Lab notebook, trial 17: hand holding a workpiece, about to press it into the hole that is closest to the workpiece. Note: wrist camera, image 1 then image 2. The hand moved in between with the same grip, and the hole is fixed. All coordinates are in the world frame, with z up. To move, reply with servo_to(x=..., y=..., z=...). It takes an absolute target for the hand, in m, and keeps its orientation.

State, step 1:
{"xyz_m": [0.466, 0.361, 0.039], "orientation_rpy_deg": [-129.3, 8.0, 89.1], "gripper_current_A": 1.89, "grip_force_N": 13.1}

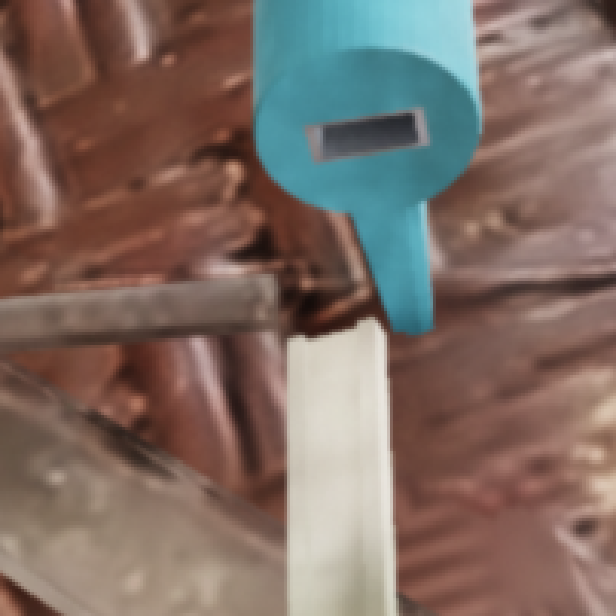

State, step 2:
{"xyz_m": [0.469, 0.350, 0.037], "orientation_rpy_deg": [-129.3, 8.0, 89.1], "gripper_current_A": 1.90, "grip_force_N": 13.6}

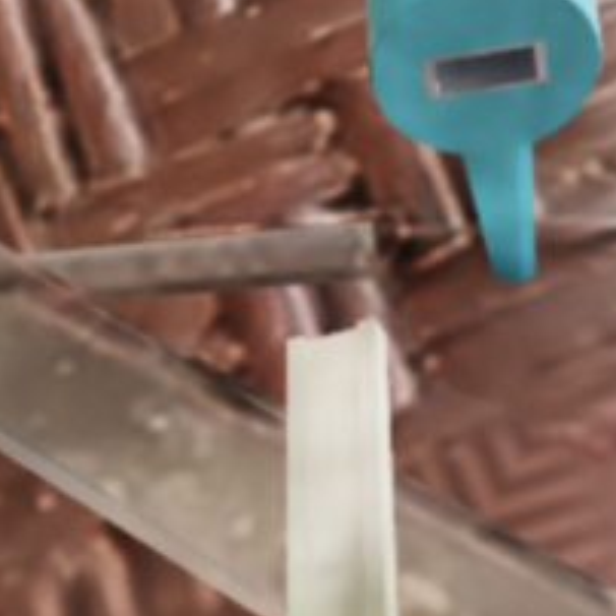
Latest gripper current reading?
1.90 A
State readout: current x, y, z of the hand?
[0.469, 0.350, 0.037]
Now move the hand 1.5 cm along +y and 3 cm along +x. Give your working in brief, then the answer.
Now at [0.469, 0.350, 0.037]
Move by [0.030, 0.015, 0.000]
x: 0.469 + 0.030 = 0.499
y: 0.350 + 0.015 = 0.365
z: 0.037 + 0.000 = 0.037
Answer: servo_to(x=0.499, y=0.365, z=0.037)
